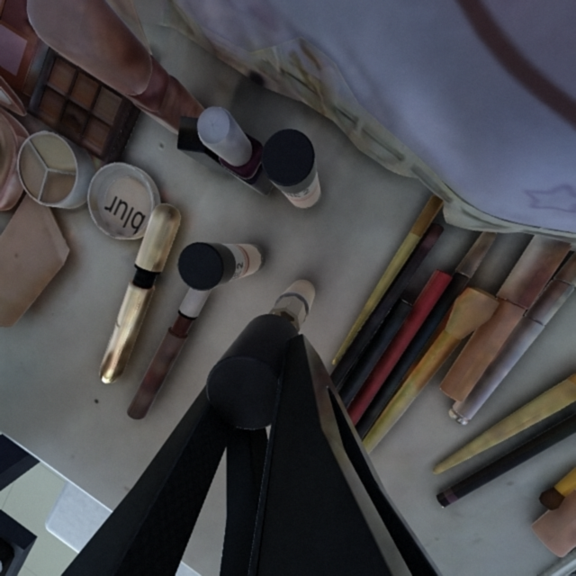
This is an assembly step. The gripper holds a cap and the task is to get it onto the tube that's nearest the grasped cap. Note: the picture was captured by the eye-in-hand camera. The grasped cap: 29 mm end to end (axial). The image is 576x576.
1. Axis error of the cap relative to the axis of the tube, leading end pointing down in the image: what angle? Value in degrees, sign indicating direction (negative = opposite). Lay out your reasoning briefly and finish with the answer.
Leading end at [271, 340]
20 mm back along its center line: [255, 373]
If it were straight, that would be at [254, 367]
The difference has a component of 6.0 px down in the image
At about 3.78 px/mm, that's 6.0 / 3.78 = 1.6 mm
Its back end leans asin(1.6 / 20) = 5° that way, so its leading end points up in the image
=> -5
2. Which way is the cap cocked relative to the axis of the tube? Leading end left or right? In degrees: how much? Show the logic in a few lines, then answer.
Leading end at [271, 340]
20 mm back along its center line: [255, 373]
If it were straight, that would be at [254, 367]
The difference has a component of 0.7 px right
At about 3.89 px/mm, that's 0.7 / 3.89 = 0.2 mm
Its back end leans asin(0.2 / 20) = 1° that way, so its leading end points left
=> 1 deg left
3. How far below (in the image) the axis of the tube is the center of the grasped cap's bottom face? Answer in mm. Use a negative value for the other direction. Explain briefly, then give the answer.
Leading end at [271, 340], tube at [281, 325]
Gap along the axis ≈ 17.1 mm
Pushed straight on, it lands at [281, 325]
Its miss has a component of 0.3 px down in the image
Scale that way ≈ 2.54 px/mm
Offset = 0.3 / 2.54 = 0.1 mm
=> +0.1
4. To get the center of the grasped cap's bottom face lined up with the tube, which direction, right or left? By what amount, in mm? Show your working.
Leading end at [271, 340], tube at [281, 325]
Gap along the axis ≈ 17.1 mm
Pushed straight on, it lands at [281, 325]
Its miss has a component of 0.1 px left
Scale that way ≈ 2.58 px/mm
Offset = 0.1 / 2.58 = 0.0 mm
=> 0.0 mm
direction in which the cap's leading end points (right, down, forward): [0.15, -0.23, 0.96]
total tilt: 5 deg
